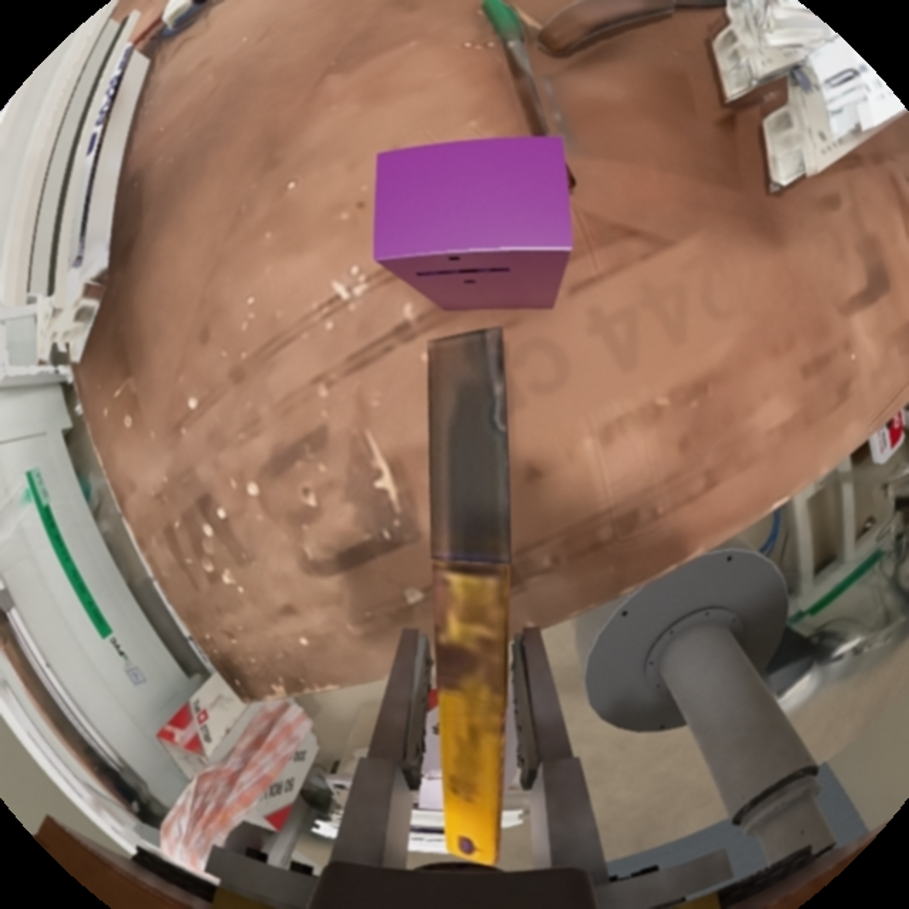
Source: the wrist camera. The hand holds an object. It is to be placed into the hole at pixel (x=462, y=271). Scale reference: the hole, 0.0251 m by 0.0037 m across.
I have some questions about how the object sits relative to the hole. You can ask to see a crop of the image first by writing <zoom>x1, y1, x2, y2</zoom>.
<zoom>210, 190, 660, 640</zoom>
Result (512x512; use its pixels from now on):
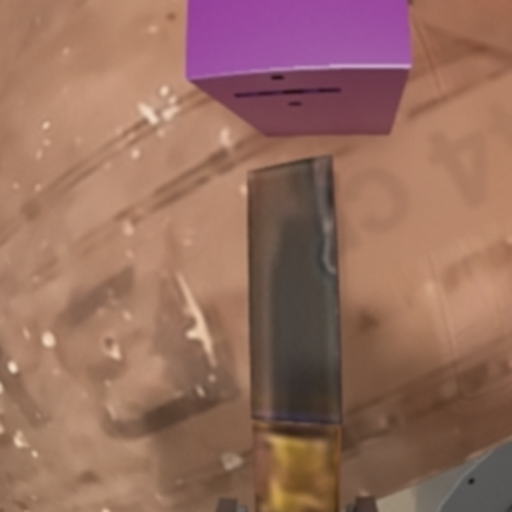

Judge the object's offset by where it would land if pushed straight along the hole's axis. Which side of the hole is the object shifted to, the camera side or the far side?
The far side, 8.5 mm.

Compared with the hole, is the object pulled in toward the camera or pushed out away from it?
Pushed out

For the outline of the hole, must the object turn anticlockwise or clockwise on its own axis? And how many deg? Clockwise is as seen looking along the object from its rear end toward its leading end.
16° clockwise

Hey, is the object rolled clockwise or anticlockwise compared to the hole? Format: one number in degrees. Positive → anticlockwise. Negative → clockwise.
16

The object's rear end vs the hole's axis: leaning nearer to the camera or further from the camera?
nearer

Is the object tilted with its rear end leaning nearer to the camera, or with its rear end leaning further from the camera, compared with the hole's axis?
nearer

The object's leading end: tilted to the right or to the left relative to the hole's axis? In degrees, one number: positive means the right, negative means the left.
-1

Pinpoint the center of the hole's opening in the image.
(287, 92)

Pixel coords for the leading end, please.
(288, 162)

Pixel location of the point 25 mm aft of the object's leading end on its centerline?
(291, 261)

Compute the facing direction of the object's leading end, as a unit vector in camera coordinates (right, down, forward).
[-0.02, -1.00, 0.09]

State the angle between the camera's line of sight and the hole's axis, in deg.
74

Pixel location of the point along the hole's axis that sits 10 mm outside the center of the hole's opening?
(287, 133)

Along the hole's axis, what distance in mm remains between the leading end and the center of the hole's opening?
16.0 mm

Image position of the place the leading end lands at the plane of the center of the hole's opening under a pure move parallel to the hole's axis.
(287, 101)
